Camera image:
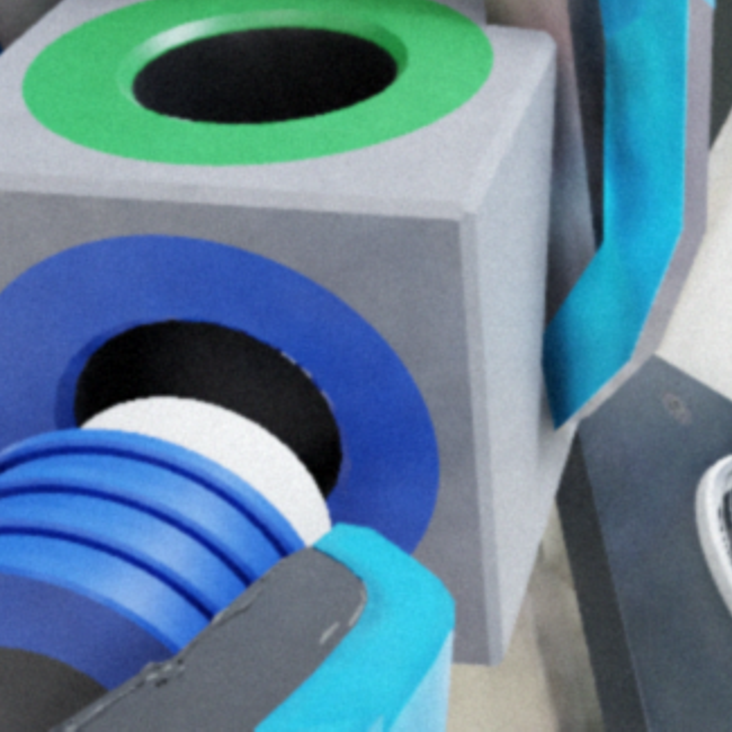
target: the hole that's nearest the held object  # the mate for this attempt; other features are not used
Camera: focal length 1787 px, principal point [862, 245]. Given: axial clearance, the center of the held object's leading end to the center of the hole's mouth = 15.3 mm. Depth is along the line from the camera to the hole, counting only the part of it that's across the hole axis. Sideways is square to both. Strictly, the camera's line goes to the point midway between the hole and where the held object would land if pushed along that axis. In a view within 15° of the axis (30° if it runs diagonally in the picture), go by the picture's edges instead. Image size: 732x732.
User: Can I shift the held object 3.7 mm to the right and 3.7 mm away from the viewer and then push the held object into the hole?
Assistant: No. That move goes the wrong way. Swing the held object's rear end 4 degrees to the right, pivoting on its leading end. Shift the held object 3.7 mm to the left and 3.7 mm away from the viewer. Then slide it straight in.
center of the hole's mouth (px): [202, 441]
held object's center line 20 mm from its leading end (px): [118, 622]
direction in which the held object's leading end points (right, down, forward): [0.08, -0.44, 0.90]
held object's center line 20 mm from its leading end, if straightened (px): [127, 632]
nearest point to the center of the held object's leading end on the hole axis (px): [154, 519]
